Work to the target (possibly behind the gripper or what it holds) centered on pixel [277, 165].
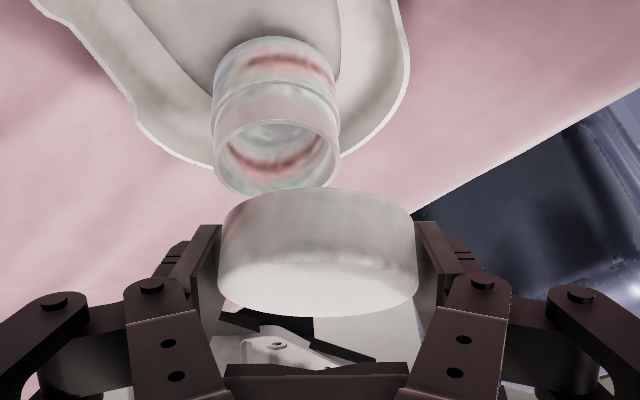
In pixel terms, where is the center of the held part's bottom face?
[318, 230]
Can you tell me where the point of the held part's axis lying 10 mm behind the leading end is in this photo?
[318, 262]
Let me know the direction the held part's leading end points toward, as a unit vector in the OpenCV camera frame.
[0.00, -0.89, 0.45]
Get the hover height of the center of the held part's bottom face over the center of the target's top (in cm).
3.7
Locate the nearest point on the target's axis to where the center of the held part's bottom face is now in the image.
[280, 255]
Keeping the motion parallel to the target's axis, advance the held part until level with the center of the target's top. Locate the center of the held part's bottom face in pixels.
[310, 139]
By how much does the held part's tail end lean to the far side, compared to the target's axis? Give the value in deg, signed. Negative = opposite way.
10
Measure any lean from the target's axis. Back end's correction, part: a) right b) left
a
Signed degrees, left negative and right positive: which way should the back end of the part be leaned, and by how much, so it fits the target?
+4°
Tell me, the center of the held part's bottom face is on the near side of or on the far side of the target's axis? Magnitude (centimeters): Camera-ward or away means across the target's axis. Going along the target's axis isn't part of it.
1.3 cm to the near side
